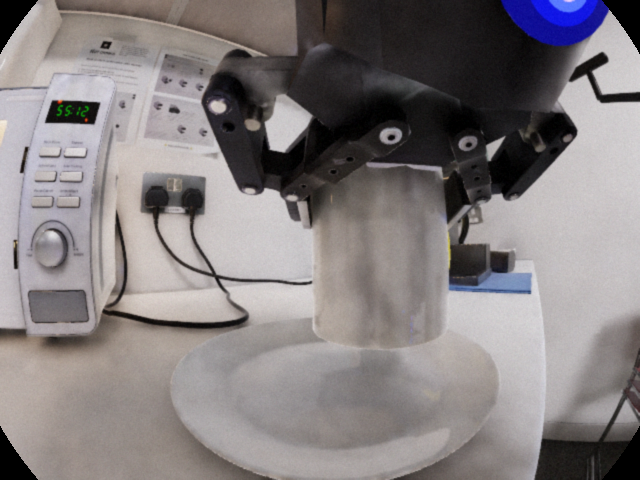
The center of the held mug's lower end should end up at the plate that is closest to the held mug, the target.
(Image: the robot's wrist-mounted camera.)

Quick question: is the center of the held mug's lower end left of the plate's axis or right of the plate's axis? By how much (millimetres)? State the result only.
Right, 27.0 mm

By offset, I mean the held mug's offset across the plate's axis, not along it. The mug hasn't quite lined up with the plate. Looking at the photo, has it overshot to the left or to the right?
It has overshot to the right.

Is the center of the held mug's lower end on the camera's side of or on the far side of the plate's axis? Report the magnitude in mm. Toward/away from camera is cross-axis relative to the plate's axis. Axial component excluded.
Far side, 8.7 mm

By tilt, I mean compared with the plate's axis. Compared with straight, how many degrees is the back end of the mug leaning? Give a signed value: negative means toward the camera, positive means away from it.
+2.5°

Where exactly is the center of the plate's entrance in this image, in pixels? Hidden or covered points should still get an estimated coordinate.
[335, 357]

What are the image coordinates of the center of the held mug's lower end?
[380, 327]

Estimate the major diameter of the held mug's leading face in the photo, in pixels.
134 px

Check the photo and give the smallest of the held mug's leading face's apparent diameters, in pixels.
37 px

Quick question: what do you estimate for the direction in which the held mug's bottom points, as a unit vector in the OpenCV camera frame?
[0.02, 1.00, -0.07]

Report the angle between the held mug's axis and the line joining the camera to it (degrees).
74.4°

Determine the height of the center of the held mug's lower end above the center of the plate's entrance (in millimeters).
16.2 mm

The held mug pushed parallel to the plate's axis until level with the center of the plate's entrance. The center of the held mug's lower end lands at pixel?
[379, 351]
